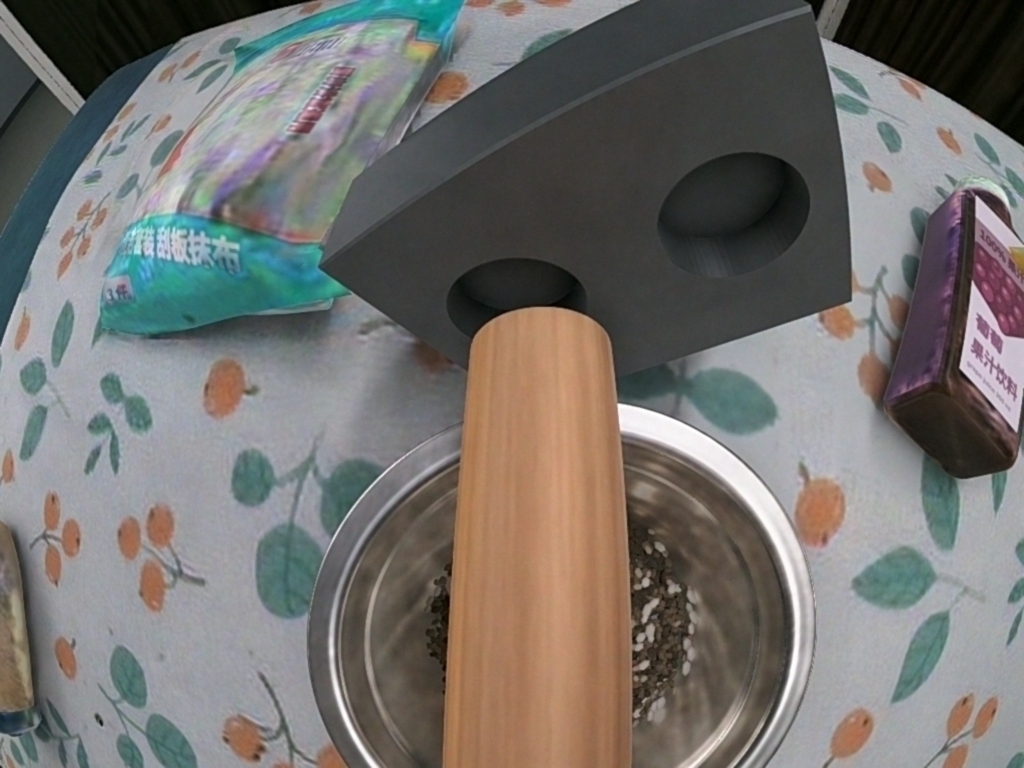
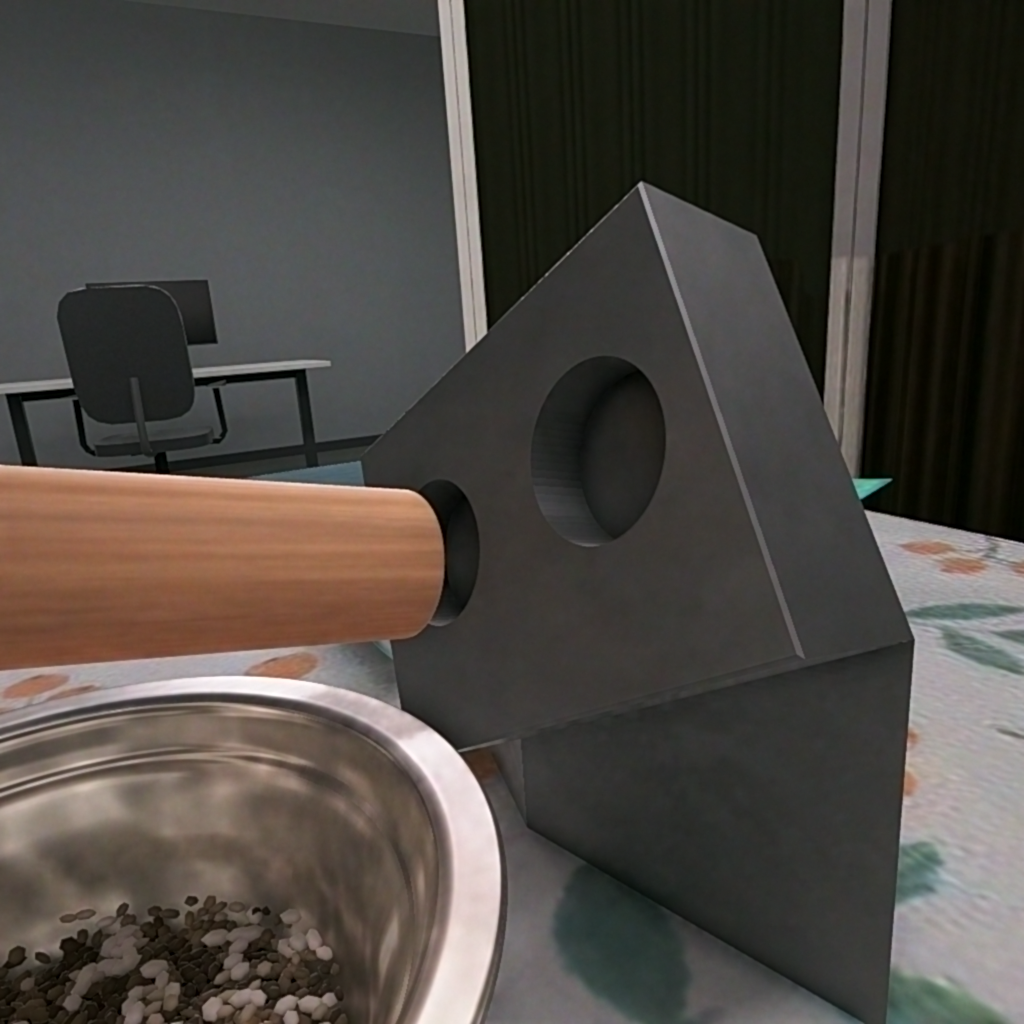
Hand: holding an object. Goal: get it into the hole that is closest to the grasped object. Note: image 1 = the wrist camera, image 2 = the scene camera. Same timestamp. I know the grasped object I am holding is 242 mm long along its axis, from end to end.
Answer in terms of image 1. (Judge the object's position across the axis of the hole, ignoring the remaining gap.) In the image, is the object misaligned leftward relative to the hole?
No
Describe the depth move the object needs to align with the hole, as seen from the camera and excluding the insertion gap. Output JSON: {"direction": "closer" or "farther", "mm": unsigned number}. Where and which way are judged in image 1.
{"direction": "closer", "mm": 1.1}
